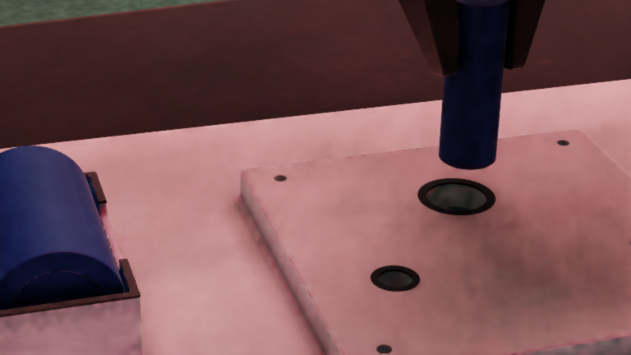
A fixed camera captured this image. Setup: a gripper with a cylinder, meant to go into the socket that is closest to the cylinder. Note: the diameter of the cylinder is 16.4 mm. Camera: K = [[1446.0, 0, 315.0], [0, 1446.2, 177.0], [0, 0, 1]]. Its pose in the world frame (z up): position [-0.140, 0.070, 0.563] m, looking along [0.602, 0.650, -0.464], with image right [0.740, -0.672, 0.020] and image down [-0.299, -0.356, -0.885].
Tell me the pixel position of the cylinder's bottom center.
(467, 157)

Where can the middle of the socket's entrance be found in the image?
(456, 196)

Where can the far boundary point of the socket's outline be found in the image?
(457, 182)

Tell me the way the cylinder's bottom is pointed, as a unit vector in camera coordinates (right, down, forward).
[-0.02, 0.89, 0.45]

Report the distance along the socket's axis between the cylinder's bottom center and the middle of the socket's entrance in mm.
8.5 mm

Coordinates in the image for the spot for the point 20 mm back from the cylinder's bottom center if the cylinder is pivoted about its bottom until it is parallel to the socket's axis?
(472, 94)

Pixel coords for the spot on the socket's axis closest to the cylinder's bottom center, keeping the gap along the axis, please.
(458, 169)

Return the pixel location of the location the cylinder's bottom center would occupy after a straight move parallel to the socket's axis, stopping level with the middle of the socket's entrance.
(465, 183)

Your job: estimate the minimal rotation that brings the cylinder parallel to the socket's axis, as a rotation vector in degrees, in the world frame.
[0, 0, 0]

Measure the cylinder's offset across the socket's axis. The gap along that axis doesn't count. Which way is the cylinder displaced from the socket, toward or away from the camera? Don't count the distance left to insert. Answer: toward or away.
away

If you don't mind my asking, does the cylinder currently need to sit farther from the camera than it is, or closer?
closer

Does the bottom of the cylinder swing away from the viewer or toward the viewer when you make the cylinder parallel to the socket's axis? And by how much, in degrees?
1 degree away

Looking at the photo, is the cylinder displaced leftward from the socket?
No

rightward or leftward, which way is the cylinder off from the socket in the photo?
rightward

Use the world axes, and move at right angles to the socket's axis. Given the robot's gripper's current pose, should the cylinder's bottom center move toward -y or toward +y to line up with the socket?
-y

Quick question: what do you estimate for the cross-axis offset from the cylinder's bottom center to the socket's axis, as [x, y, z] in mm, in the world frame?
[-7.5, -3.5, 0.0]
